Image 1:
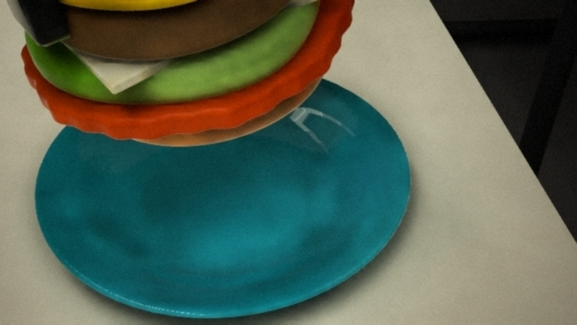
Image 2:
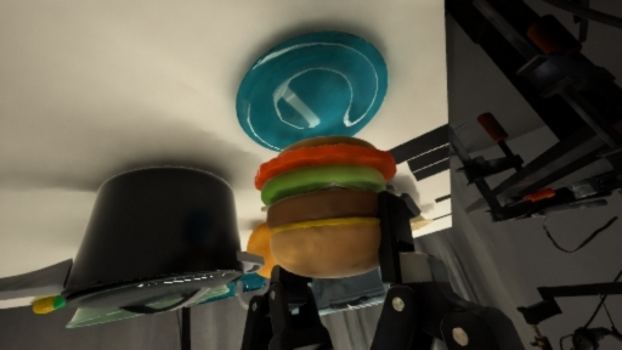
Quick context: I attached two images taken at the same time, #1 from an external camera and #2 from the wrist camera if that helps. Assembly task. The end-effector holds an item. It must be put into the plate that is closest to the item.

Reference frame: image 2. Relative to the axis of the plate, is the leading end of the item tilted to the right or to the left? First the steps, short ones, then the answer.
Leading end at [326, 158]
50 mm back along its center line: [335, 244]
If it were straight, that would be at [351, 240]
The difference has a component of 16.8 px to the left
At about 1.92 px/mm, that's 16.8 / 1.92 = 8.8 mm
Its rear end leans asin(8.8 / 50) = 10° that way, so its leading end points to the right
Answer: right
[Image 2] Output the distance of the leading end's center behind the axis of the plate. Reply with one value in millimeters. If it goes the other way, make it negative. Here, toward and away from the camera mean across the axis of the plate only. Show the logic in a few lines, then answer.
Image 2: leading end at [326, 158], plate at [314, 113]
Image 1: leading end at [210, 69], plate at [219, 179]
Let g be the gap along the axis, d the offset away from image 2's camera, and s the offset to the right in image 2
s ≈ -0.9 mm
In image 2 it looks 27.3 mm out along the axis: 0.76 g + 0.65 d = 27.3
In image 1 it looks 26.8 mm out along the axis: 0.78 g - 0.61 d - 0.12 s = 26.8
Solving: g = 35.0 mm, d = 1.0 mm
Answer: +1.0
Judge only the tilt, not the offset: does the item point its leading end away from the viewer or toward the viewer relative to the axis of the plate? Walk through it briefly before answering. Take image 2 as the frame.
If it were straight, the item would be seen about 61° from end-on
It's seen about 67° from end-on
Its rear end leans 67 - 61 = 6° away from the viewer, so its leading end points toward the viewer
Answer: toward
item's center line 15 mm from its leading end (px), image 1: [195, 19]
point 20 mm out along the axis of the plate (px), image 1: [216, 117]
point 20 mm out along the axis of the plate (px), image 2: [321, 137]
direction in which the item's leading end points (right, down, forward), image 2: [-0.07, -0.94, 0.33]
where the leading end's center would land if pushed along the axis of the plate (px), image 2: [313, 114]
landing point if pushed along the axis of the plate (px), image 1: [215, 181]
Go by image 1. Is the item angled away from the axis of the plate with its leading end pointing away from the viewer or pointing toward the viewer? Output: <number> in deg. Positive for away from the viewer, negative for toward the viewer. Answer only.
+3
